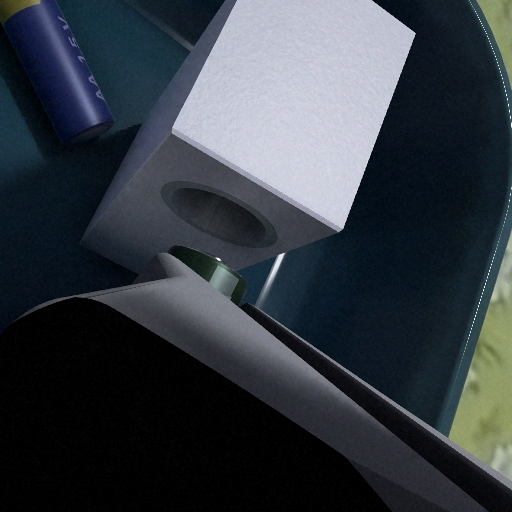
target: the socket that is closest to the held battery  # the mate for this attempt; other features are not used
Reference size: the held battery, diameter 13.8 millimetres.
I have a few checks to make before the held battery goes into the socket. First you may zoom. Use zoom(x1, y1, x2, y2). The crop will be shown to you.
zoom(120, 110, 350, 340)
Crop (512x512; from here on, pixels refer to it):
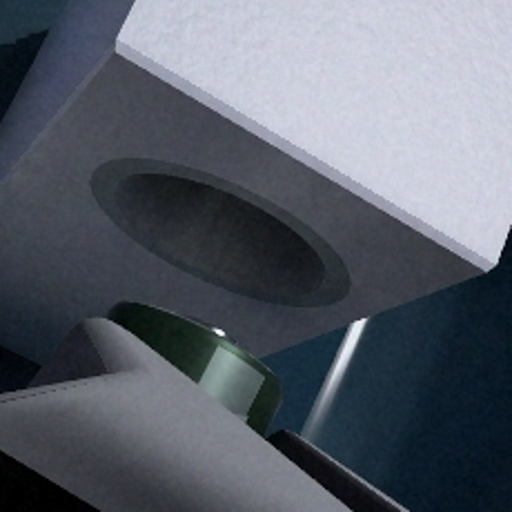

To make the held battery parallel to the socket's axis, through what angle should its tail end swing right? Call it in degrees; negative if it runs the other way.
+4

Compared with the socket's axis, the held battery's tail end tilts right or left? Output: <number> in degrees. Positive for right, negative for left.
-4

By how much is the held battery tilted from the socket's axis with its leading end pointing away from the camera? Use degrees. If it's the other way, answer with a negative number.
-4

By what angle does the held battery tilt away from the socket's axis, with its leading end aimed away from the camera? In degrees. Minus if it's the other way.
-4

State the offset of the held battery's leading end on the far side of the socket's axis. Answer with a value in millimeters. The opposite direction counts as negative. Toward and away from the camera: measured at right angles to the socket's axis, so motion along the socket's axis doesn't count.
+0.3

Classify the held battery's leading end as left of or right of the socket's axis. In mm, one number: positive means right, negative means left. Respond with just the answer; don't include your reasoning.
+2.0

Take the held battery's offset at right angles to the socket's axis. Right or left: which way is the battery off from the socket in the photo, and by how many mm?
Right, 2.0 mm

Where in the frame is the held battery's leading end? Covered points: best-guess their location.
(209, 329)

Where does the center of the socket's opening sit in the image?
(219, 237)

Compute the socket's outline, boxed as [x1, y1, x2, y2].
[114, 173, 326, 295]

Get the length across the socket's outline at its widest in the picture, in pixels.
230 px

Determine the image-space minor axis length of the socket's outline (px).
82 px

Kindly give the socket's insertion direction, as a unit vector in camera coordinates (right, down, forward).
[0.37, -0.87, 0.33]

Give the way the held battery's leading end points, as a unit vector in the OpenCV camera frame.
[0.43, -0.86, 0.26]

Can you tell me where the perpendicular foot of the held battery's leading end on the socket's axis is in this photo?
(183, 316)

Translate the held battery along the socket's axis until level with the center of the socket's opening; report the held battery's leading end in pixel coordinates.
(244, 250)
